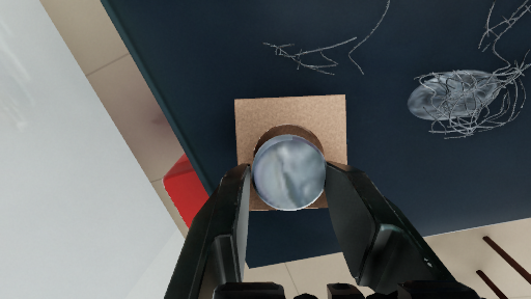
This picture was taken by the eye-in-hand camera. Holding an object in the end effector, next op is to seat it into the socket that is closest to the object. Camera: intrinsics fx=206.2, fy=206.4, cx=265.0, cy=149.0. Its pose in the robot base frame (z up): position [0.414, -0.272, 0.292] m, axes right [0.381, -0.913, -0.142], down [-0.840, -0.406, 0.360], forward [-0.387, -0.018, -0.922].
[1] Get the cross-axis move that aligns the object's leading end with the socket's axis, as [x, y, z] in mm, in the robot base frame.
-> [4.0, 0.4, -1.5]

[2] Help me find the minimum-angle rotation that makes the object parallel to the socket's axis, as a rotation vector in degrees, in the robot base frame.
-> [-2, 6, 1]

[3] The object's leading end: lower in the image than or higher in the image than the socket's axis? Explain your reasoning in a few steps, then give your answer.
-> Leading end at (287, 168), socket at (288, 159)
Gap along the axis ≈ 4.9 mm
Pushed straight in, it lands at (286, 167)
Its miss has a component of 7.3 px down in the image
Scale that way ≈ 1.79 px/mm
Offset = 7.3 / 1.79 = 4.1 mm
=> lower

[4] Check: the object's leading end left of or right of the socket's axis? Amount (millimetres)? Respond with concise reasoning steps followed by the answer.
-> Leading end at (287, 168), socket at (288, 159)
Gap along the axis ≈ 4.9 mm
Pushed straight in, it lands at (286, 167)
Its miss has a component of 2.5 px left
Scale that way ≈ 1.79 px/mm
Offset = 2.5 / 1.79 = 1.4 mm
=> 1.4 mm left

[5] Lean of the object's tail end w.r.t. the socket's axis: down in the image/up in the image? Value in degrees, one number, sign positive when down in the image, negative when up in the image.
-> 7

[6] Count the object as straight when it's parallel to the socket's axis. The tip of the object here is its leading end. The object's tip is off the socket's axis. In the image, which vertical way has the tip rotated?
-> Up
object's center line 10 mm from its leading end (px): (289, 173)
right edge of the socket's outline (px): (324, 159)
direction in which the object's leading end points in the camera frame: [0.00, -0.17, 0.99]
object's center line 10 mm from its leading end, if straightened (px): (289, 171)
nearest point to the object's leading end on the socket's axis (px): (289, 160)
